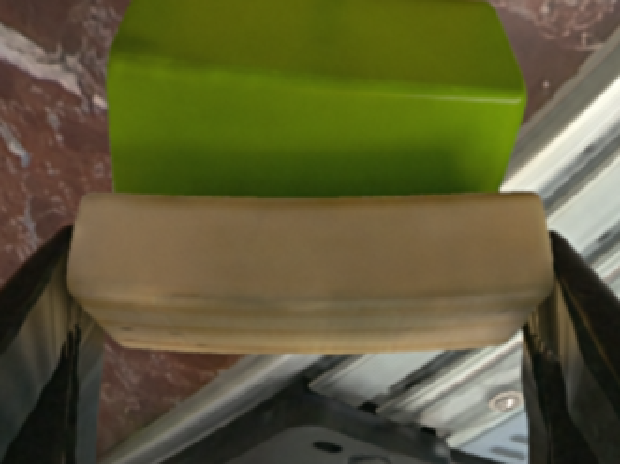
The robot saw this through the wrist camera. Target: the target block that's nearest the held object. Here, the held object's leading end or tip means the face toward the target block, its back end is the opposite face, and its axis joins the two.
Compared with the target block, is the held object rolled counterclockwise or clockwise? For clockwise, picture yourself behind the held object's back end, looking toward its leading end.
counterclockwise

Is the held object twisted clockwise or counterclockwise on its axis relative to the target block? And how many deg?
counterclockwise, 6°

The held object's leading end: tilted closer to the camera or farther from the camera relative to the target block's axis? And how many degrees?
closer, 22°

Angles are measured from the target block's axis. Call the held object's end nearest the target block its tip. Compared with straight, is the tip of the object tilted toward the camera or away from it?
The tip is tilted 22° toward the camera.

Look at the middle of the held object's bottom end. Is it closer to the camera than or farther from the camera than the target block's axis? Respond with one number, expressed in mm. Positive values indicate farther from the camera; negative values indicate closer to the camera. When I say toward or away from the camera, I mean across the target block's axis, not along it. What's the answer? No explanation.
6.6

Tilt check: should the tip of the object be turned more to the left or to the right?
right

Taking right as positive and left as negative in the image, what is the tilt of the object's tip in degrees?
-2°

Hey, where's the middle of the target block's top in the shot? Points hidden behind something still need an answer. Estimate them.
[309, 162]

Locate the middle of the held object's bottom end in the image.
[311, 236]

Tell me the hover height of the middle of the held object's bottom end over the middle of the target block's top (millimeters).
9.0 mm

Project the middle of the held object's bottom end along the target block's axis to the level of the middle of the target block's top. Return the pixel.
[313, 194]
